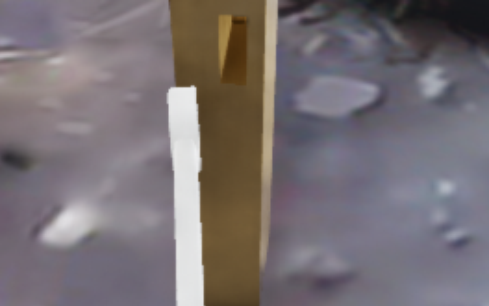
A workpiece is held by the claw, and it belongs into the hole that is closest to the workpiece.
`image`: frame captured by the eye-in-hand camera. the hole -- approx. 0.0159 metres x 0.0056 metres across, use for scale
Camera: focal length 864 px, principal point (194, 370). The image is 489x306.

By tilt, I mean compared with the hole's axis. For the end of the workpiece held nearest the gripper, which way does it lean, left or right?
right
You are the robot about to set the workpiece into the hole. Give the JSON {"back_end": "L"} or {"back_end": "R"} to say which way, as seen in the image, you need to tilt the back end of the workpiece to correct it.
{"back_end": "L"}
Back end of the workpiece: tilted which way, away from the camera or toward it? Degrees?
Toward the camera, 2°
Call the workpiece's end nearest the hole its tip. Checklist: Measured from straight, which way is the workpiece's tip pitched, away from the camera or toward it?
The tip is pitched 2° away from the camera.
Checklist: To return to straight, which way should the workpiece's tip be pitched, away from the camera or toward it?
The tip should be pitched 2° toward the camera.
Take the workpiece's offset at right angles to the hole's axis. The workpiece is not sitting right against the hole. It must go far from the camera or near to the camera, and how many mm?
Near to the camera, by 1.9 mm.
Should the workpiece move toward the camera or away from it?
toward
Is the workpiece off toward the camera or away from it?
away
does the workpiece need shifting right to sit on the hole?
yes
